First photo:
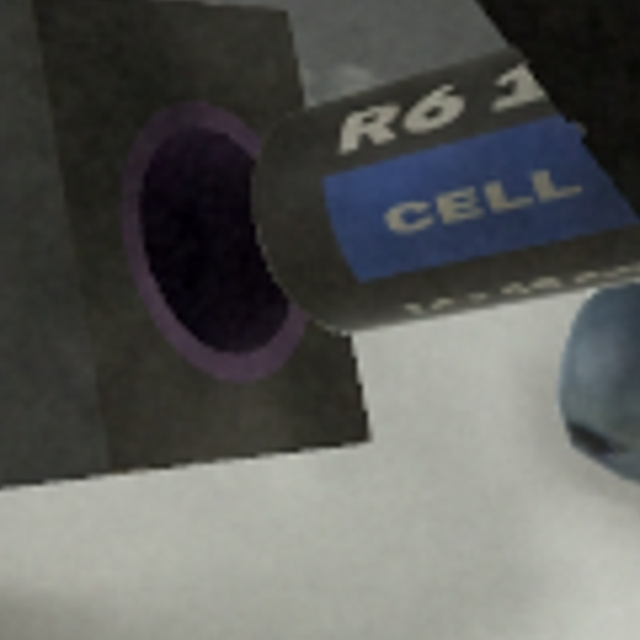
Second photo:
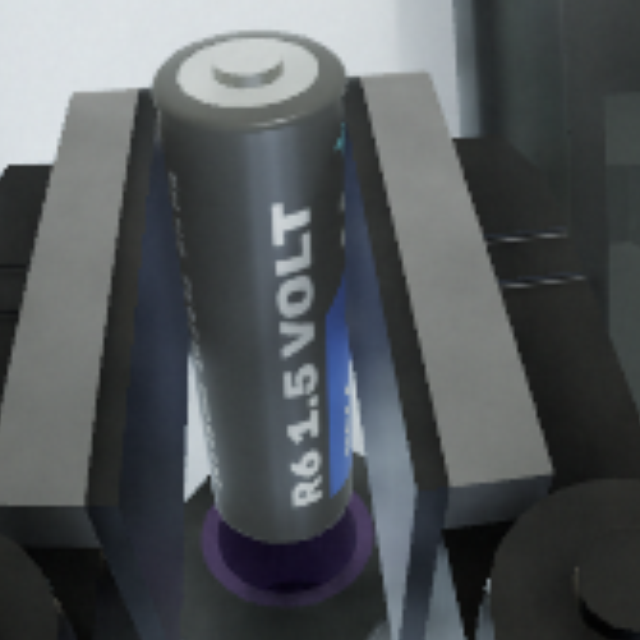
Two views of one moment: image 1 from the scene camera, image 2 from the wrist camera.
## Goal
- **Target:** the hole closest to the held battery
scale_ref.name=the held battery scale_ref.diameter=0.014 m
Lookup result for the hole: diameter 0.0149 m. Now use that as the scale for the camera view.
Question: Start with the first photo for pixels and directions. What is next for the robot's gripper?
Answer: It's lined up and straight, so push it straight in.
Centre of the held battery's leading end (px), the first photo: (319, 223)
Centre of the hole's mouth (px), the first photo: (219, 239)
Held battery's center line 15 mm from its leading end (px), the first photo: (553, 166)
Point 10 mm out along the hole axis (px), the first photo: (354, 206)
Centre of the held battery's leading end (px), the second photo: (282, 491)
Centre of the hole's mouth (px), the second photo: (287, 534)
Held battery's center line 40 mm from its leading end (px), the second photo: (255, 168)
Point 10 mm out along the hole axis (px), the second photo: (282, 478)
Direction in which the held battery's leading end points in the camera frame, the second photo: [0.04, 0.84, 0.54]
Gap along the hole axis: 7 mm
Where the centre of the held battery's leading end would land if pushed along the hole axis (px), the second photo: (286, 530)
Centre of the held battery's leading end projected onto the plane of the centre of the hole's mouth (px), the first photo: (225, 245)
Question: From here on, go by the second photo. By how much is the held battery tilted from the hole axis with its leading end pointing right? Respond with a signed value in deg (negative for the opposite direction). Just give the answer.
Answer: 0
